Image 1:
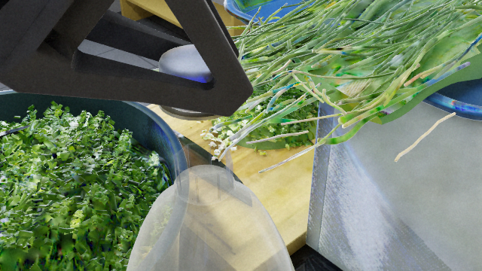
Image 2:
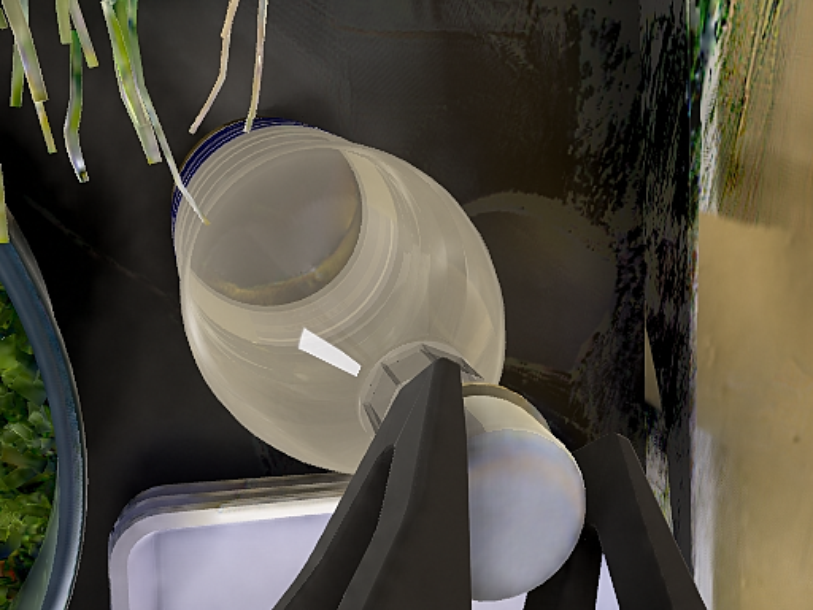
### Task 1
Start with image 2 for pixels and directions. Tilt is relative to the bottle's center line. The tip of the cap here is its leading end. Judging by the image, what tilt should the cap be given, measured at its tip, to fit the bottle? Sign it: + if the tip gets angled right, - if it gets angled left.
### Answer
-3°

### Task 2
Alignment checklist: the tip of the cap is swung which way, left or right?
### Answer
right

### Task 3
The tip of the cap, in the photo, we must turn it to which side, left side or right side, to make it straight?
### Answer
left

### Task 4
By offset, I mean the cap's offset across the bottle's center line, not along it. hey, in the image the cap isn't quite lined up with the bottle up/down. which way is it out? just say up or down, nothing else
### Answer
up

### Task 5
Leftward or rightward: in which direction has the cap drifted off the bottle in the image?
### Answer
Leftward

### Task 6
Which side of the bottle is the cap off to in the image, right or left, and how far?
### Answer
Left, 4 mm

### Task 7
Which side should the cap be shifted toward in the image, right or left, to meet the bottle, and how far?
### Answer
Right, 4 mm

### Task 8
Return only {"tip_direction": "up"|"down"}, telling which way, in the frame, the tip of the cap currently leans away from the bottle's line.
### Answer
{"tip_direction": "down"}

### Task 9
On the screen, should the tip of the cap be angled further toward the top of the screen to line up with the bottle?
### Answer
Yes
